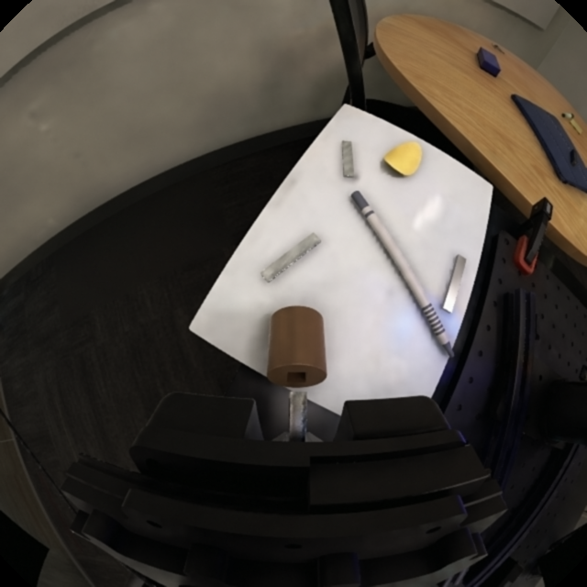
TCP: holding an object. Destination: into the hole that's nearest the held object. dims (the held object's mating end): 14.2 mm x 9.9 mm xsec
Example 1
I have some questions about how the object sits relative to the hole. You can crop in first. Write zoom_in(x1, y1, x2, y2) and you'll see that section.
zoom_in(250, 320, 370, 440)
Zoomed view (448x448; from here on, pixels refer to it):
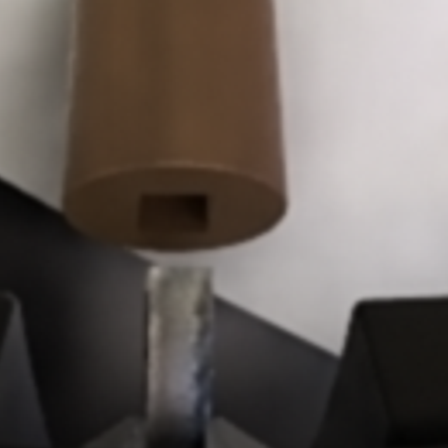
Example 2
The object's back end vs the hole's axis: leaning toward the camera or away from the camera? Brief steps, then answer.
If it were straight, the object would be seen about 70° from end-on
It's seen about 86° from end-on
Its back end leans 86 - 70 = 16° away from the camera, so its leading end points toward the camera
=> away
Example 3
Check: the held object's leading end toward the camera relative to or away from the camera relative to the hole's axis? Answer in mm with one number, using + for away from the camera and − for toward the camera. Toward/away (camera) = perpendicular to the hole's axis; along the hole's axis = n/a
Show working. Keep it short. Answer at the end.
Leading end at (178, 268), hole at (174, 213)
Gap along the axis ≈ 9.1 mm
Pushed straight in, it lands at (178, 217)
Its miss has a component of 3.8 px away from the camera
Scale that way ≈ 2.3 px/mm
Offset = 3.8 / 2.3 = 1.7 mm
=> 1.7
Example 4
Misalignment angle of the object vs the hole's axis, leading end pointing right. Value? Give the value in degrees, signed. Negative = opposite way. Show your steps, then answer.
Leading end at (178, 268)
20 mm back along its center line: (176, 388)
If it were straight, that would be at (178, 385)
The difference has a component of 2.5 px left
At about 6.4 px/mm, that's 2.5 / 6.4 = 0.4 mm
Its back end leans asin(0.4 / 20) = 1° that way, so its leading end points right
=> 1
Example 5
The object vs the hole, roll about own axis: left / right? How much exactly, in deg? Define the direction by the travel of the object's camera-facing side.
0°
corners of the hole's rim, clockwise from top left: (139, 192), (215, 194), (207, 232), (136, 230)
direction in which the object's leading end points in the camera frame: [0.02, -0.91, 0.41]
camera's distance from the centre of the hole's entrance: 17.0 cm
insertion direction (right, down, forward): [0.01, -0.76, 0.65]
